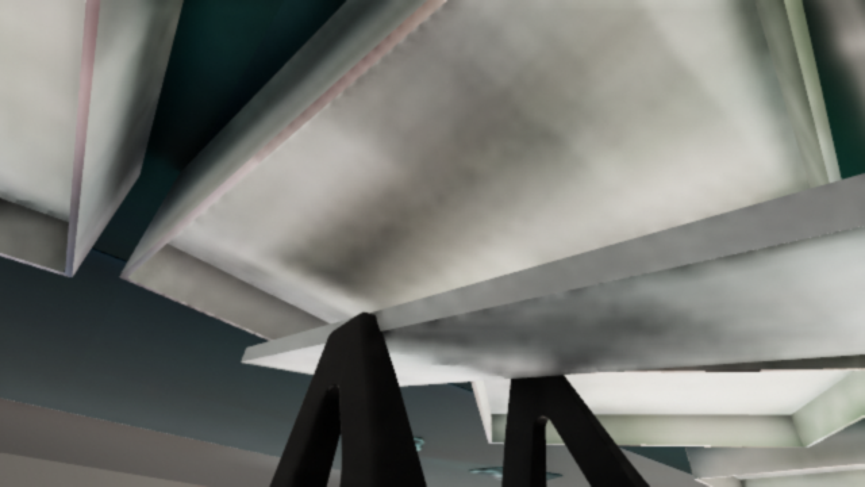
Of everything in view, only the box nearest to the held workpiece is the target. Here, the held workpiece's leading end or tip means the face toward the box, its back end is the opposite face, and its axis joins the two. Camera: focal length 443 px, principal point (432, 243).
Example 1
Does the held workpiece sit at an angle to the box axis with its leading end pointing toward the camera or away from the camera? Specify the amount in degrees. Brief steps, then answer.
Leading end at (479, 337)
10 mm back along its center line: (478, 378)
If it were straight, that would be at (480, 376)
The difference has a component of 3.6 px away from the camera
At about 1.59 px/mm, that's 3.6 / 1.59 = 2.3 mm
Its back end leans asin(2.3 / 10) = 13° that way, so its leading end points toward the camera
Final answer: Toward, 13°
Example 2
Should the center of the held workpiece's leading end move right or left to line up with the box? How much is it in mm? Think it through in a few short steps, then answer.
Leading end at (479, 337), box at (442, 264)
Gap along the axis ≈ 23.3 mm
Pushed straight in, it lands at (478, 261)
Its miss has a component of 36.8 px right
Scale that way ≈ 3.52 px/mm
Offset = 36.8 / 3.52 = 10.5 mm
Final answer: Left, 10.5 mm
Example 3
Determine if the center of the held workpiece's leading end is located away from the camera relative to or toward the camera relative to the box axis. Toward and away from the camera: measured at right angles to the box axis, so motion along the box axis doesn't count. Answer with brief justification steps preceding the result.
Leading end at (479, 337), box at (442, 264)
Gap along the axis ≈ 23.3 mm
Pushed straight in, it lands at (478, 261)
Its miss has a component of 3.5 px toward the camera
Scale that way ≈ 2.04 px/mm
Offset = 3.5 / 2.04 = 1.7 mm
Final answer: Toward
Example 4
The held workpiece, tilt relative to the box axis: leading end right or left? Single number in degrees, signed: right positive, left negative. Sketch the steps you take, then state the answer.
Leading end at (479, 337)
10 mm back along its center line: (478, 378)
If it were straight, that would be at (480, 376)
The difference has a component of 1.1 px left
At about 4.21 px/mm, that's 1.1 / 4.21 = 0.3 mm
Its back end leans asin(0.3 / 10) = 2° that way, so its leading end points right
Final answer: 2
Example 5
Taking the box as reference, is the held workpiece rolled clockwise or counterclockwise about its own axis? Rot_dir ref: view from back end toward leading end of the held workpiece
Counterclockwise
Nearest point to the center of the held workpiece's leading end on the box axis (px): (438, 339)
